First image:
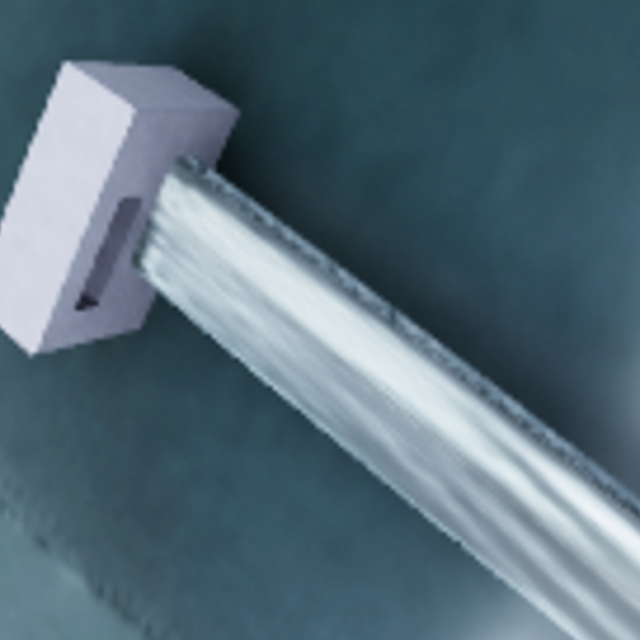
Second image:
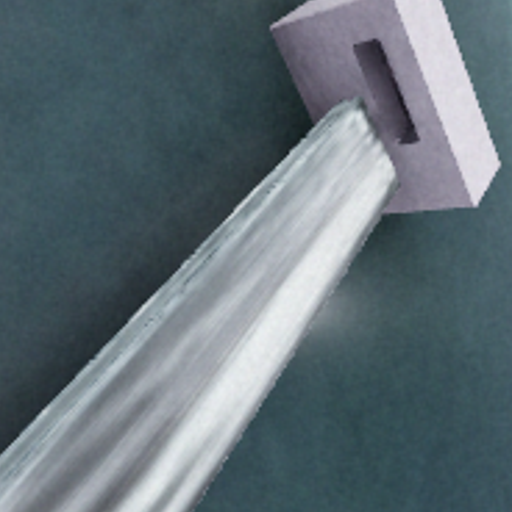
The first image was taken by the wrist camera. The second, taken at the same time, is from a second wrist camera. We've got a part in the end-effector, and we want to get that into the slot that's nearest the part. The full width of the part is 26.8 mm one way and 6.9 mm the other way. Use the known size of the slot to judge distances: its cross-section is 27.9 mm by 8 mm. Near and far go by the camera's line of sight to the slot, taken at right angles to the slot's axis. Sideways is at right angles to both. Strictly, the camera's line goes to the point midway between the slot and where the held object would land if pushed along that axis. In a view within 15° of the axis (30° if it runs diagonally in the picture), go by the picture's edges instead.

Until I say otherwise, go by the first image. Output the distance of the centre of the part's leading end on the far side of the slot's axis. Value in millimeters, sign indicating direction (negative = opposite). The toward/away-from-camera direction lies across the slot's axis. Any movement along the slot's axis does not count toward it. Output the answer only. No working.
3
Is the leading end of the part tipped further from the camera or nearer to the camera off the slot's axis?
Further
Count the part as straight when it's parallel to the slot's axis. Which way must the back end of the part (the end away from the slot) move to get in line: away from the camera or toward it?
Away from the camera
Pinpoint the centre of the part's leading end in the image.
(161, 211)
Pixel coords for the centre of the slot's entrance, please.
(108, 254)
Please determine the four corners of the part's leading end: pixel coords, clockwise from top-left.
(176, 156), (197, 156), (149, 264), (127, 266)
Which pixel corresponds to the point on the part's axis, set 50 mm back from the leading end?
(331, 347)
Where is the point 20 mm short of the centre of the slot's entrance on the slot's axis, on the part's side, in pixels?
(175, 306)
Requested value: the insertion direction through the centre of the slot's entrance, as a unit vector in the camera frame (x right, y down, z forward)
[-0.78, -0.58, 0.23]
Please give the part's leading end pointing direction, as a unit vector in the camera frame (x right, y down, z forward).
[-0.74, -0.60, 0.30]
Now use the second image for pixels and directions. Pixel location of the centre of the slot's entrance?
(386, 94)
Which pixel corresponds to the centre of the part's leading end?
(370, 144)
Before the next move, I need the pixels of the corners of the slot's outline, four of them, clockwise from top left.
(350, 45), (378, 37), (420, 141), (393, 146)
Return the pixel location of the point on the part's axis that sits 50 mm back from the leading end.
(274, 267)
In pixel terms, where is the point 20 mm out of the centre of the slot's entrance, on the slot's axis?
(348, 133)
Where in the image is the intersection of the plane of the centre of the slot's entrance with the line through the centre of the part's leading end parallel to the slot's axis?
(375, 139)
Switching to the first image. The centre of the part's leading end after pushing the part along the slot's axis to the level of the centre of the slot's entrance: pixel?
(153, 205)
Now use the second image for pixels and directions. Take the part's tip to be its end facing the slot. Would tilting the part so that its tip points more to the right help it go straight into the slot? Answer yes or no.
yes
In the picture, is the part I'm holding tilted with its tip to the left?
Yes
